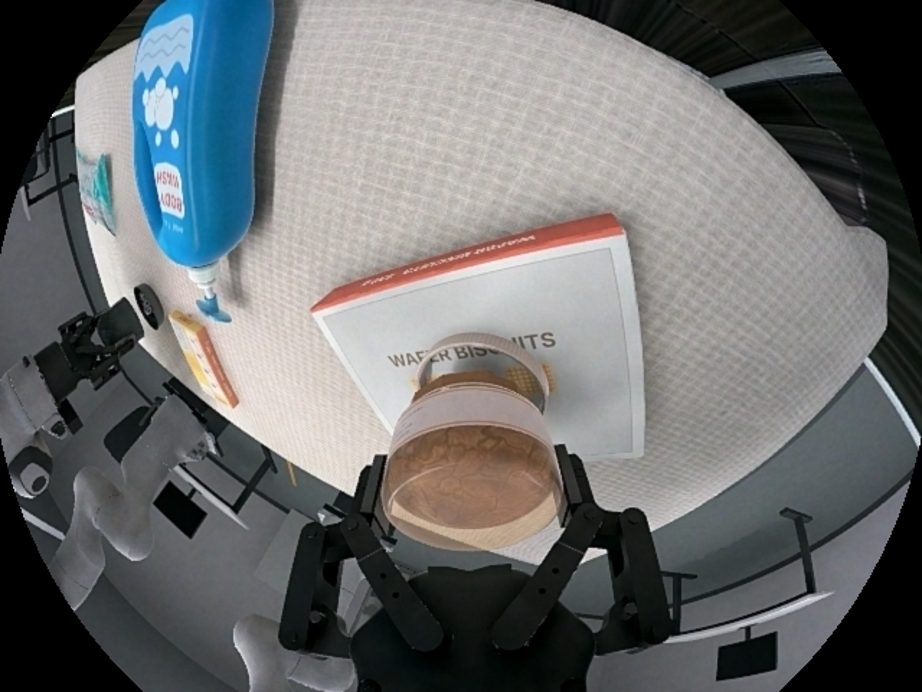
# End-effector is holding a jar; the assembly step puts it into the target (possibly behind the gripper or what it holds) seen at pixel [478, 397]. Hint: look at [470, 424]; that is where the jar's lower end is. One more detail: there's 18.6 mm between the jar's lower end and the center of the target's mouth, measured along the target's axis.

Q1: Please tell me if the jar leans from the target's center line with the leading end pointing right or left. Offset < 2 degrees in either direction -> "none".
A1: left
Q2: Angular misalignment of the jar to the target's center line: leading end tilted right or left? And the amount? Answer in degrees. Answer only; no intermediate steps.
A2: left, 13 degrees
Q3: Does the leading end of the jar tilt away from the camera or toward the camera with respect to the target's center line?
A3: away
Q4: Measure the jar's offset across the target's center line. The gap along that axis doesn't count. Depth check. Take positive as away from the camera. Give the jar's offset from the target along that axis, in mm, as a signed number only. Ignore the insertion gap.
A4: +4
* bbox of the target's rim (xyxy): [419, 346, 541, 437]
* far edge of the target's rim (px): [466, 433]
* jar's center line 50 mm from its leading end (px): [471, 495]
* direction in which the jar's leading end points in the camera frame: [0.01, -0.48, 0.88]
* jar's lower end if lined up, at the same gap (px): [471, 420]
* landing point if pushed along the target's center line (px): [477, 402]
